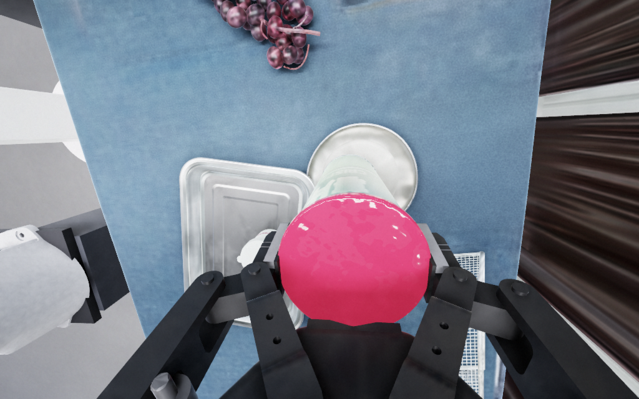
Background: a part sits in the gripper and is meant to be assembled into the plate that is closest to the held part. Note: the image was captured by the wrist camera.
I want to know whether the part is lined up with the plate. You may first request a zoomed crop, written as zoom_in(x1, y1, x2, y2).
zoom_in(200, 50, 480, 330)
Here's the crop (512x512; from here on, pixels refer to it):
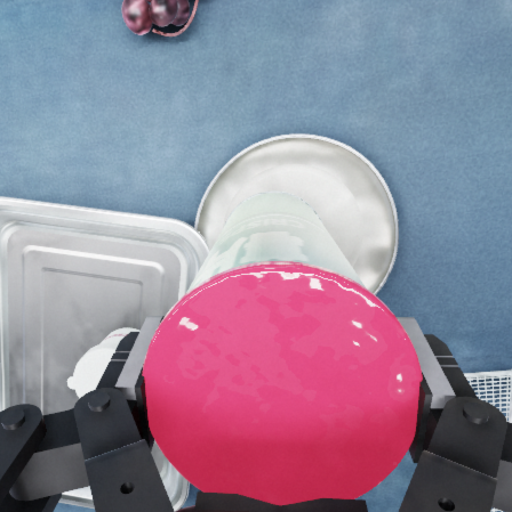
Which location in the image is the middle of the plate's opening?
(294, 239)
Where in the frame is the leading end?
(272, 243)
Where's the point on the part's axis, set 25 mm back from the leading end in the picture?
(273, 251)
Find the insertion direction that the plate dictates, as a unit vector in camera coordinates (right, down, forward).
[0.11, -0.26, 0.96]
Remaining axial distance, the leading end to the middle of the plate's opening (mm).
Can't tell exactly when looking along the axis: roughly 0 to 31 mm. A side view would help.
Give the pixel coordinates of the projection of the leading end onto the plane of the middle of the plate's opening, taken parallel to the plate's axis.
(272, 240)
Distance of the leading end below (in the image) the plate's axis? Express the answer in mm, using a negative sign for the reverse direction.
0.7
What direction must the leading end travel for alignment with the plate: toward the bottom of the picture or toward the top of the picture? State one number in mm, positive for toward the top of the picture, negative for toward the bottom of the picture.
0.7
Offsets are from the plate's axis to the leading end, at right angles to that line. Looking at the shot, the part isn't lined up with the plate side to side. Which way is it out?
Left
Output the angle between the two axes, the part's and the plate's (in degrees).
0
